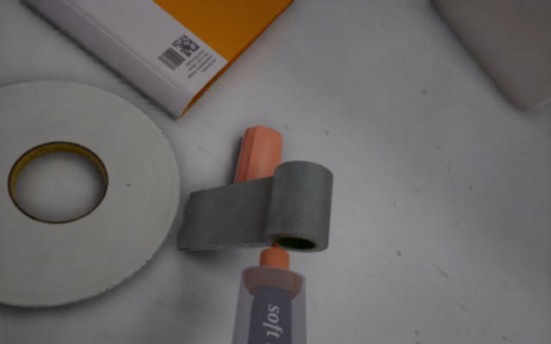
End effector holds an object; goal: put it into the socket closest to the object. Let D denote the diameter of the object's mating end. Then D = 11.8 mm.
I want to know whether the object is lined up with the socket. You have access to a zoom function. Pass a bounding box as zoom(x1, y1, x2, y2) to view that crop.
zoom(190, 184, 350, 344)
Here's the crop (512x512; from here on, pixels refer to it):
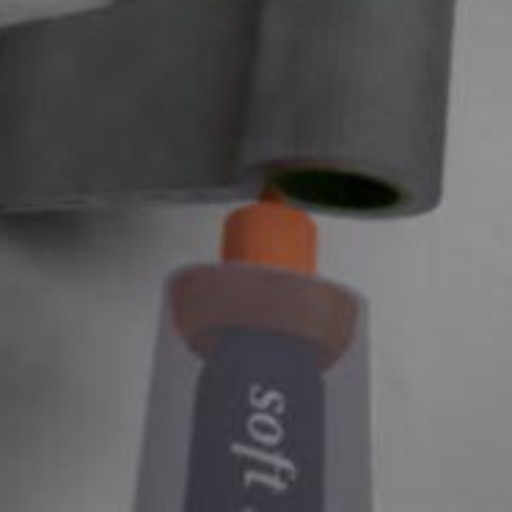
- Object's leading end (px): [272, 188]
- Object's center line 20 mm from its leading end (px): [264, 325]
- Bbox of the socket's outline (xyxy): [275, 170, 400, 209]
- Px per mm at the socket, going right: 7.8
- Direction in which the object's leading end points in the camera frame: [0.04, -0.65, 0.76]
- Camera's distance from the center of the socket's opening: 15.7 cm
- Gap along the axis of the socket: 0.7 mm
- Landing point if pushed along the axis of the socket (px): [273, 183]
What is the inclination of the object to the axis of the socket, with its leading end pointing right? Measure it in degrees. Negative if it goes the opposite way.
-4
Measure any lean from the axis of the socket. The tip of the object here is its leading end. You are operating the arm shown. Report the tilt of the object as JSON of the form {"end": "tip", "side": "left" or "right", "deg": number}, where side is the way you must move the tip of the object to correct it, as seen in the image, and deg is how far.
{"end": "tip", "side": "right", "deg": 4}
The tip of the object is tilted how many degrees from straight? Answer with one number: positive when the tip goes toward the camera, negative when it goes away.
-23°
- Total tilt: 23 degrees
